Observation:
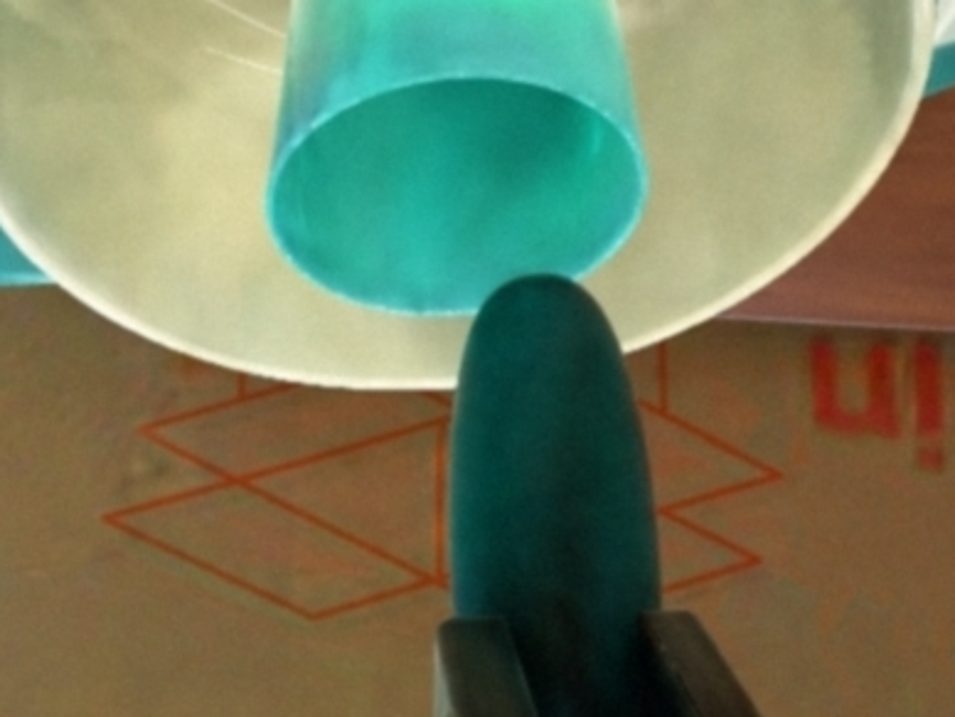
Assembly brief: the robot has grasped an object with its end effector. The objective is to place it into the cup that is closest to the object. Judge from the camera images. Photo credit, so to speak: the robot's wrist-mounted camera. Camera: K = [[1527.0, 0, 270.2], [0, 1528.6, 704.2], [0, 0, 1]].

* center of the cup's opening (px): (454, 208)
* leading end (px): (535, 288)
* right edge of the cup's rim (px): (639, 191)
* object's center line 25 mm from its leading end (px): (545, 468)
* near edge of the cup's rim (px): (444, 80)
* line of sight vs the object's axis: 57°
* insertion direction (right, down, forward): [0.01, -0.94, 0.33]
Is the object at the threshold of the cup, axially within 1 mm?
no
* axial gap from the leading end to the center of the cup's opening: 13.0 mm
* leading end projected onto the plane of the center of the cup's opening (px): (530, 201)
